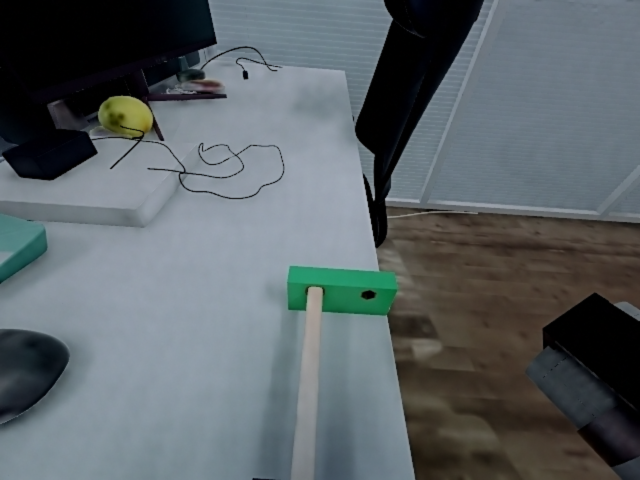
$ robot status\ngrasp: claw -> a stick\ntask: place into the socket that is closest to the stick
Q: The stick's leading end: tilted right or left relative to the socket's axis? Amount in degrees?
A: right, 1 degree
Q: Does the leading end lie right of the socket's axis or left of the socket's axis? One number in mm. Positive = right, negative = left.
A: 0.2
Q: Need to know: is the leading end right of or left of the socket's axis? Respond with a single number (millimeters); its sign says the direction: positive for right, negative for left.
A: 0.2
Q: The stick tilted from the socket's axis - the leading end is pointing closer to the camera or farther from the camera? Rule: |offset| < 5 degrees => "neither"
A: neither
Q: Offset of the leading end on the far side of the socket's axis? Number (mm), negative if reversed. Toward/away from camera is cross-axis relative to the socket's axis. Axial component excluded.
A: -2.4
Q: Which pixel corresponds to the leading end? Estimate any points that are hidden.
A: [315, 290]
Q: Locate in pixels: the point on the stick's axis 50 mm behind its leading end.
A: [311, 345]
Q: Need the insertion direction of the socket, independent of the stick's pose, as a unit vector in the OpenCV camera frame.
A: [0.03, -0.68, 0.74]
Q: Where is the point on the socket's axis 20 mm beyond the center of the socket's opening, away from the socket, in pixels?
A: [314, 310]
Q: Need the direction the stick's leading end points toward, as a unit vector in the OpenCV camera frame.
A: [0.04, -0.68, 0.73]
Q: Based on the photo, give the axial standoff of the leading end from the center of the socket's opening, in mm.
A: 0.8 mm
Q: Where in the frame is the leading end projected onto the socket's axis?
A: [315, 292]
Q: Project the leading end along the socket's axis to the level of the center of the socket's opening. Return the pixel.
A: [315, 290]
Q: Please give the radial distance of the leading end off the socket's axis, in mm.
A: 2.5 mm
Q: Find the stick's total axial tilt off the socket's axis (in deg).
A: 1 degree
